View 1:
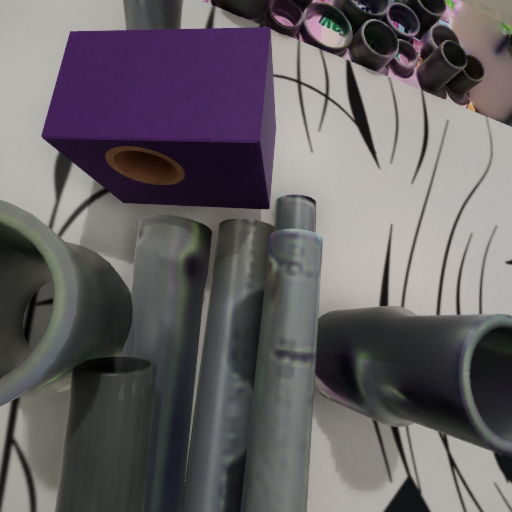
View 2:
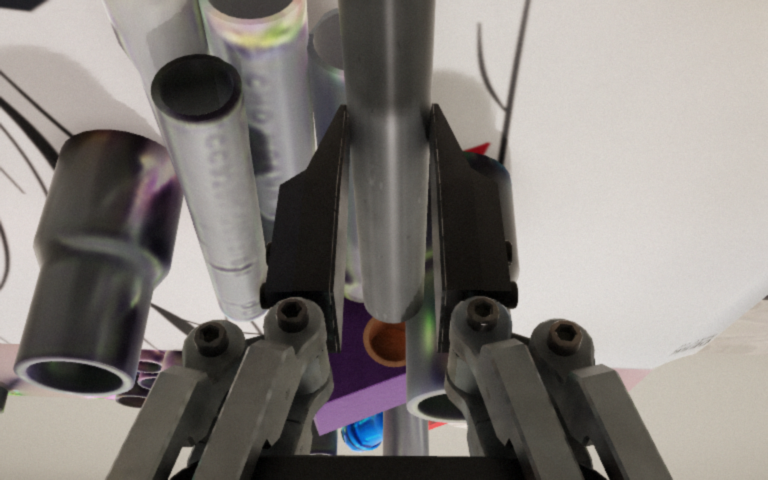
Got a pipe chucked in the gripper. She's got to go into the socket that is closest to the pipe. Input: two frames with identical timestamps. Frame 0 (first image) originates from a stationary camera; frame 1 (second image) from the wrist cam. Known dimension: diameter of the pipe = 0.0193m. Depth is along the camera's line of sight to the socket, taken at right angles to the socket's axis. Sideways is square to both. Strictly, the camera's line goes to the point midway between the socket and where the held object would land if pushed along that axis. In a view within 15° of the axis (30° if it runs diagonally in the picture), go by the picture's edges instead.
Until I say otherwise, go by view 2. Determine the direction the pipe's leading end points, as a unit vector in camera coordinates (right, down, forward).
[0.02, 0.60, 0.80]

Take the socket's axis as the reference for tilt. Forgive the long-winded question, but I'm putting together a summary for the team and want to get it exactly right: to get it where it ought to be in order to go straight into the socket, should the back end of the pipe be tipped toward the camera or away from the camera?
Toward

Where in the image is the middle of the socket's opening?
(394, 337)

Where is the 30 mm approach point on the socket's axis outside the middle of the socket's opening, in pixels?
(397, 304)

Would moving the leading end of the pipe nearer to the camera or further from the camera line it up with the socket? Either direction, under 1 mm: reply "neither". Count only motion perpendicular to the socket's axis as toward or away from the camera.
Further

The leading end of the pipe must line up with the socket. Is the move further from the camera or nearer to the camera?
Further

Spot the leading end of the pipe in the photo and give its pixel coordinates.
(393, 297)

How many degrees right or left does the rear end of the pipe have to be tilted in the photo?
4° right.

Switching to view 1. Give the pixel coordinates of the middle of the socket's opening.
(146, 167)

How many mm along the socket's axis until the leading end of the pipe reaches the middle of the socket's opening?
59.8 mm

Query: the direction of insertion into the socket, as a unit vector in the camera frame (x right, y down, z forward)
[0.09, -0.97, 0.23]

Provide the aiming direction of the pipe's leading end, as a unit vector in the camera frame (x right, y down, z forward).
[0.06, -0.99, 0.12]

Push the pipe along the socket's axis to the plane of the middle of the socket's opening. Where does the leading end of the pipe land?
(155, 151)

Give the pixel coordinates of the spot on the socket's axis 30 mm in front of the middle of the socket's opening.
(130, 256)

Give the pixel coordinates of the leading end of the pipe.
(117, 364)

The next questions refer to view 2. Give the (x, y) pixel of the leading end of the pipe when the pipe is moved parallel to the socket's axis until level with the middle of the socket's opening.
(386, 366)

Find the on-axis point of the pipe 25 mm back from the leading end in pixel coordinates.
(392, 252)

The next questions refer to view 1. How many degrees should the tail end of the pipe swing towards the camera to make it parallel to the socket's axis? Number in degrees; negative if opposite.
5
